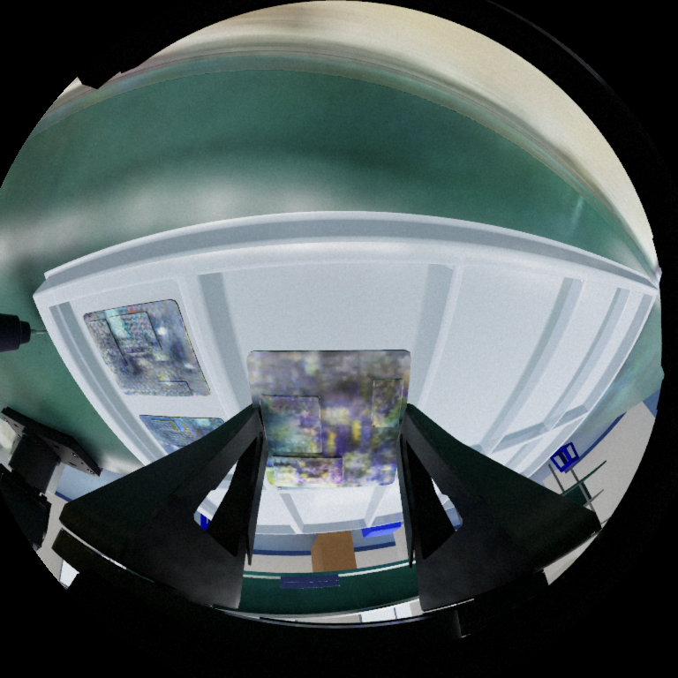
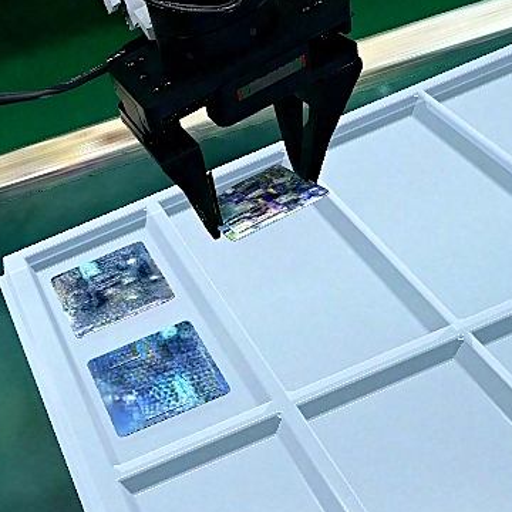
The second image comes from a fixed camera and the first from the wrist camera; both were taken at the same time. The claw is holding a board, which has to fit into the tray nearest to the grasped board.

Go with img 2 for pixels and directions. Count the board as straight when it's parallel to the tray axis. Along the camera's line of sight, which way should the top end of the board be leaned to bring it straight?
Toward the camera

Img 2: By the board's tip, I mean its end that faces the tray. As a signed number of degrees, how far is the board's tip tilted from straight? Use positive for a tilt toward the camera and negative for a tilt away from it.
+15°

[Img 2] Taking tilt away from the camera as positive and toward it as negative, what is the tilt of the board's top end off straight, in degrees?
+15°

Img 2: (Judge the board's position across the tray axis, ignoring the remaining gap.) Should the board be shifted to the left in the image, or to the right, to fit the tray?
It should be shifted to the right.

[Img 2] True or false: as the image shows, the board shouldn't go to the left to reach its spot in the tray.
True

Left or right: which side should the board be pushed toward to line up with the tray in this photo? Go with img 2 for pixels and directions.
right

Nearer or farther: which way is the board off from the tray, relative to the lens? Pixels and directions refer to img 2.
Farther

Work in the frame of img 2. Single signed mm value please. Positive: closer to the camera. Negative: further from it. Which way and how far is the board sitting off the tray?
-23

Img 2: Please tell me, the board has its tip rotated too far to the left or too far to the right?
Too far to the right.
